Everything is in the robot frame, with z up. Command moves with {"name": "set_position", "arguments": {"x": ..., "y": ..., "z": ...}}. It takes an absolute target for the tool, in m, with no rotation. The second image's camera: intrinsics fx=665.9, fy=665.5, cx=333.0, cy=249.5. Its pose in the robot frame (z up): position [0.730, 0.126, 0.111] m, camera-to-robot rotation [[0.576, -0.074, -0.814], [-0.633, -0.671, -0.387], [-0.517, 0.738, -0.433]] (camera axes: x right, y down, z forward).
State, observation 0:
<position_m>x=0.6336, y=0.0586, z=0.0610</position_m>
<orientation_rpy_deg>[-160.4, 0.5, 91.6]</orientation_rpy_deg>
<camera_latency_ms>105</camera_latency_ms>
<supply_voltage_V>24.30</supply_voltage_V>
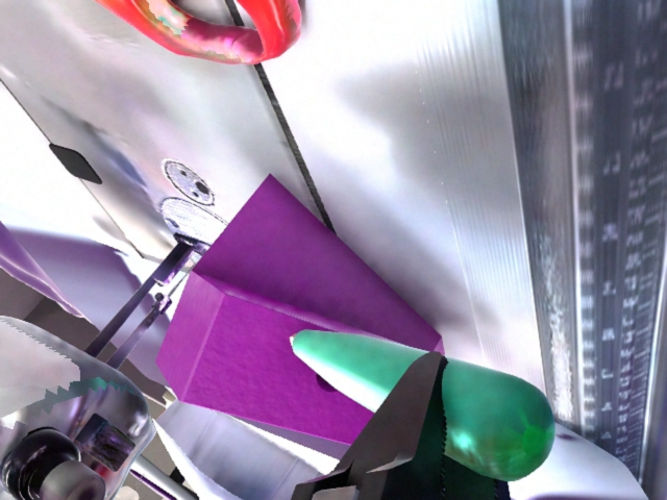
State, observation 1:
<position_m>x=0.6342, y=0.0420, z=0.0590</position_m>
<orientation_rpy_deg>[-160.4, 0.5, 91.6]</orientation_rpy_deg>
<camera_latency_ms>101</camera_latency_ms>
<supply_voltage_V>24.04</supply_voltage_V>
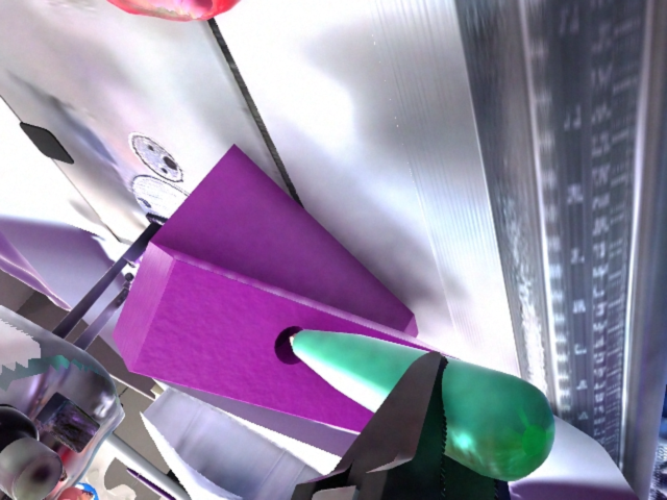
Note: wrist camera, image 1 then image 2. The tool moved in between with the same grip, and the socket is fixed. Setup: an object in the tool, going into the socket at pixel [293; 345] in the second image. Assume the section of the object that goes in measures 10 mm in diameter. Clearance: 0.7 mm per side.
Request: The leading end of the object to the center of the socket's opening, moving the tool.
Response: {"name": "set_position", "arguments": {"x": 0.6317, "y": 0.0389, "z": 0.0594}}
